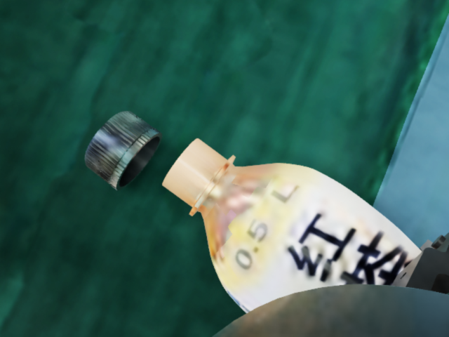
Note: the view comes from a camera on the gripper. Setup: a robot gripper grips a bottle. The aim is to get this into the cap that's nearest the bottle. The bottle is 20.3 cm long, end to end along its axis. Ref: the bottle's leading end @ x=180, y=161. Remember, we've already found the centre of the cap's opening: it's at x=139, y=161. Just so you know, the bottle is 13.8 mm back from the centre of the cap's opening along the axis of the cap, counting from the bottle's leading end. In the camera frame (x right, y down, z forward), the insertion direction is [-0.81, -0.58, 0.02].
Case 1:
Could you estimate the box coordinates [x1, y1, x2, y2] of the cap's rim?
[119, 135, 158, 186]
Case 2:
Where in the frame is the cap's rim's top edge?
x=158, y=136
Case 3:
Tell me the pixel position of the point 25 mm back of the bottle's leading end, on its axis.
x=228, y=196
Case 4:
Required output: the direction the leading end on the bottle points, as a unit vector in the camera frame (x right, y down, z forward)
[-0.81, -0.59, 0.02]
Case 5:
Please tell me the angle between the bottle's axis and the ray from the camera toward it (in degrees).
82
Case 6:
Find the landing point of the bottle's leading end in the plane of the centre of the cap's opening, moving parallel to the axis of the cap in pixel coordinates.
x=153, y=142
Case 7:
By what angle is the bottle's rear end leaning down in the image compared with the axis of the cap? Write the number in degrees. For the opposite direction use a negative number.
0
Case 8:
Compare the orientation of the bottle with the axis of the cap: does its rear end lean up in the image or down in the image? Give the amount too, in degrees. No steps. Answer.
0°
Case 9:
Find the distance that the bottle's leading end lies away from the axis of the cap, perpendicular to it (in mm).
9.7
